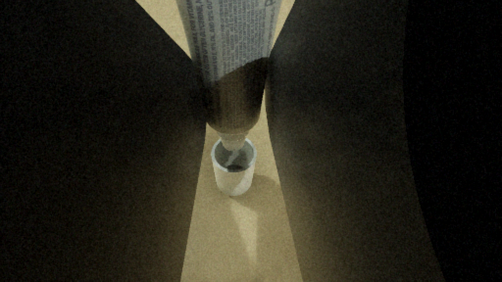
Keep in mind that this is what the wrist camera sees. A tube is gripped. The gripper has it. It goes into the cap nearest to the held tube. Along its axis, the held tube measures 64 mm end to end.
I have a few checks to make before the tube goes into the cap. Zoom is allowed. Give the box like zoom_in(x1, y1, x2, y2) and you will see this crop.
zoom_in(160, 40, 310, 190)
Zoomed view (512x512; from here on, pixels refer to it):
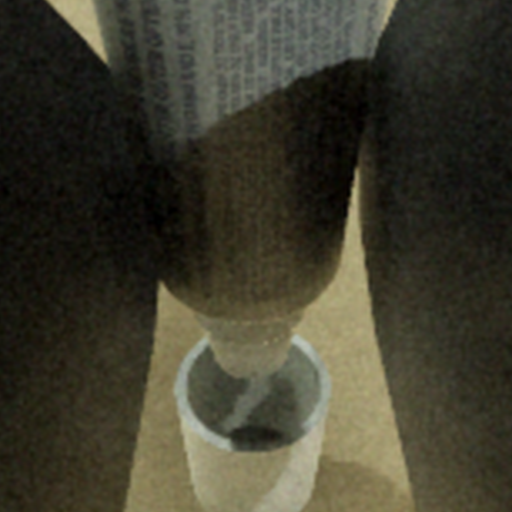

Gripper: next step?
Move the tube 1.8 mm nearer to the camera. Then guide it straight in.

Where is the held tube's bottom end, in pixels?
(250, 352)

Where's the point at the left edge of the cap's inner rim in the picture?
(186, 385)

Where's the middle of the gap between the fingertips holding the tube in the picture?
(246, 163)

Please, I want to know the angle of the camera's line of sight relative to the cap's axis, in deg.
33°

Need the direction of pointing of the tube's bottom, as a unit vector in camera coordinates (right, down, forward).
[-0.04, 0.56, 0.83]

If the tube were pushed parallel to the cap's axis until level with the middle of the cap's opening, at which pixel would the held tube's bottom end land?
(250, 369)

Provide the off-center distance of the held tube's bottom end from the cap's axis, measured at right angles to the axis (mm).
1.8 mm

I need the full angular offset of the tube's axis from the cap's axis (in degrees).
2°
